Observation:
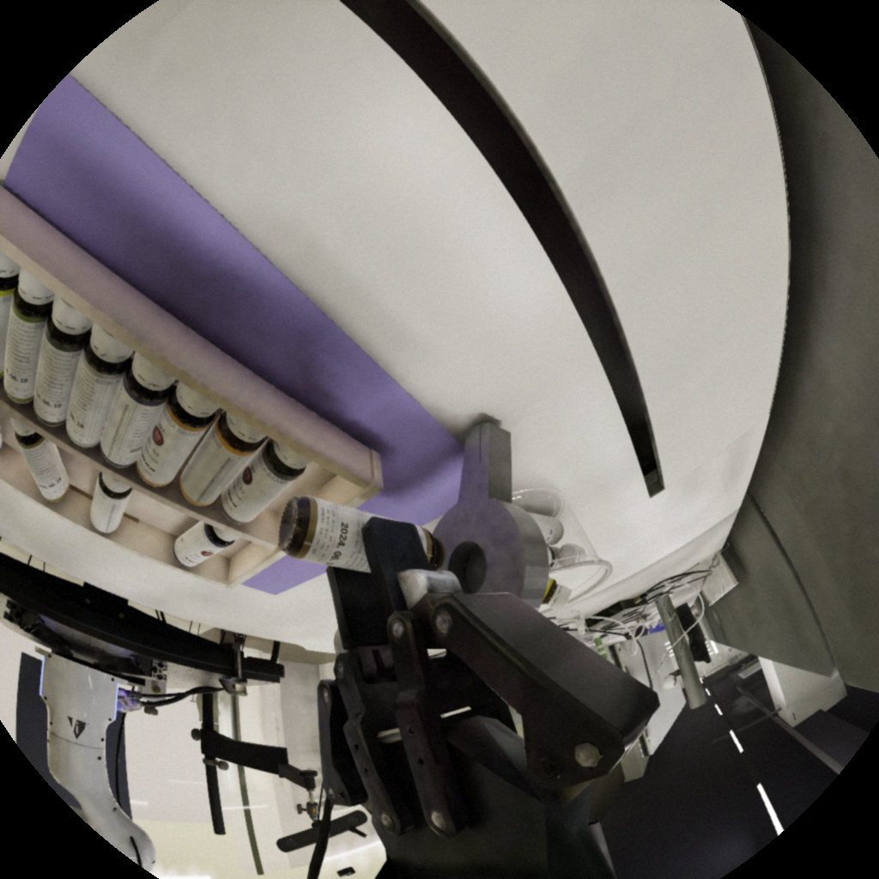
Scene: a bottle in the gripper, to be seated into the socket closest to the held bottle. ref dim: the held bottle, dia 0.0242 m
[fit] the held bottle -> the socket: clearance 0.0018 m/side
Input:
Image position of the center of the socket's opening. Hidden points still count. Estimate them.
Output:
(465, 569)
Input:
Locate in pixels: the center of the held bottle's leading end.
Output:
(432, 555)
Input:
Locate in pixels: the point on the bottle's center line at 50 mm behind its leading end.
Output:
(335, 535)
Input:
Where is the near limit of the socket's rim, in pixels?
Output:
(486, 571)
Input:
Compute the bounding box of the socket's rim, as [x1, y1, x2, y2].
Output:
[447, 541, 486, 597]
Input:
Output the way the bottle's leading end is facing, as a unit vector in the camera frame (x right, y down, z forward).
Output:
[0.74, 0.33, 0.58]
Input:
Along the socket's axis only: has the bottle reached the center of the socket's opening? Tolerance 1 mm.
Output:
no
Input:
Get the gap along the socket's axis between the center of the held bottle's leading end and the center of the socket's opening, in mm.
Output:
18 mm
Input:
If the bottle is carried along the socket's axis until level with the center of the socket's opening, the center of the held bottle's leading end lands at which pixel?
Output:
(461, 559)
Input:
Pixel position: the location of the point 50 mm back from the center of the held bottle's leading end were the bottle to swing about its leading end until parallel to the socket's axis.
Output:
(331, 538)
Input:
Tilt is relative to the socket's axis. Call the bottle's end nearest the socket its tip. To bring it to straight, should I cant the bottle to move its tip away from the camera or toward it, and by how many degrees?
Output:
Tip toward the camera, 4.2°
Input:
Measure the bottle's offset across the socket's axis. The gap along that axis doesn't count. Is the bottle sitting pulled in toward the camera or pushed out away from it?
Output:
Pushed out away from the camera, 4 mm.
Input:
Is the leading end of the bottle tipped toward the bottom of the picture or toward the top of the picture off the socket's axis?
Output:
down
